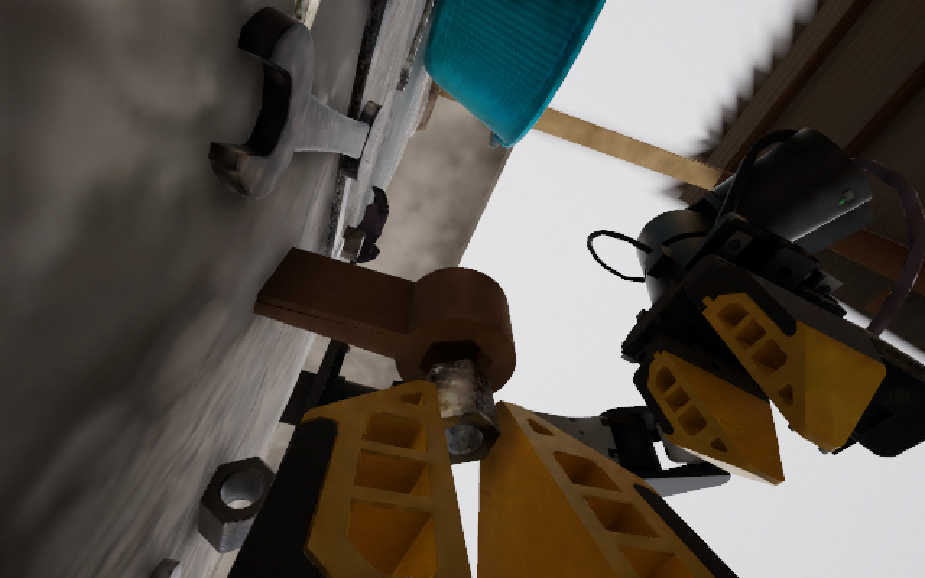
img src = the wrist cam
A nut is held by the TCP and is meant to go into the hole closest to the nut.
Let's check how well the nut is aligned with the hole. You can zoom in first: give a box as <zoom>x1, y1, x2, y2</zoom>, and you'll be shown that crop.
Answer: <zoom>360, 300, 530, 470</zoom>
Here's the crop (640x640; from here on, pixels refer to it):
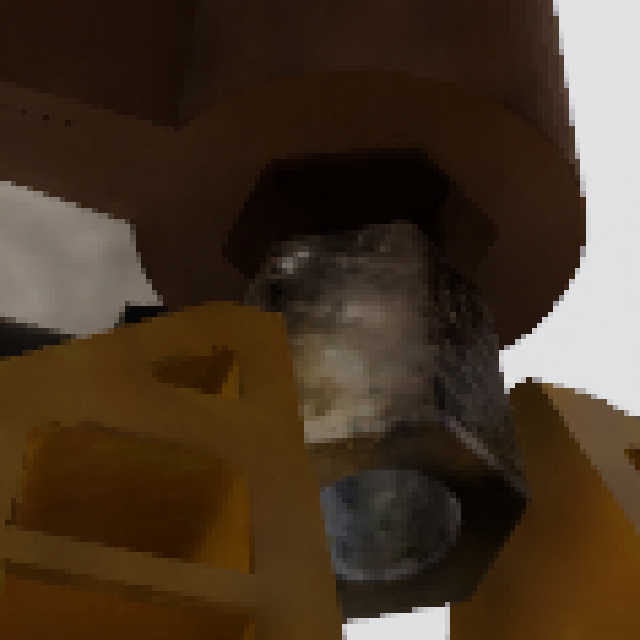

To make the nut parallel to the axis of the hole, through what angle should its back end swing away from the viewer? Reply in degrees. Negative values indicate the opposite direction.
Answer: 7

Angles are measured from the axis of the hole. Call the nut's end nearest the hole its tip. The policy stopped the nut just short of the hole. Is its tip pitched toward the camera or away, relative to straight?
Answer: Its tip is pitched away from the camera.

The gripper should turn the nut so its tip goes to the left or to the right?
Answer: So the tip goes to the right.

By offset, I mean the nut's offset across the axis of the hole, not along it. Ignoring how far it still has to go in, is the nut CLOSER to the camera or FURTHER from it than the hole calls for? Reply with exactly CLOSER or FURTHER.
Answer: FURTHER

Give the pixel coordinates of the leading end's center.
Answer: (357, 321)

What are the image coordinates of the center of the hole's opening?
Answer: (359, 242)

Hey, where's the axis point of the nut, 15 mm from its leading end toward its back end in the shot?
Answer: (375, 480)

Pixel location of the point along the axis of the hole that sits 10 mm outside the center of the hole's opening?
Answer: (357, 351)

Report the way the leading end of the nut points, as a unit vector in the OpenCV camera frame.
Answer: [-0.09, -0.48, 0.87]

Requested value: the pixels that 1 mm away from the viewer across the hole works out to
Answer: 9.5

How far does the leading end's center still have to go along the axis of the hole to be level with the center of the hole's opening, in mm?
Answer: 3 mm

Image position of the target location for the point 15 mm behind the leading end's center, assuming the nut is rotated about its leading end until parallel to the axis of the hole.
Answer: (353, 499)

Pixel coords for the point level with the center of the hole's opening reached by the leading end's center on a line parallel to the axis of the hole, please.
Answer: (358, 295)

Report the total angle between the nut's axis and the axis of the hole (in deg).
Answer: 9°
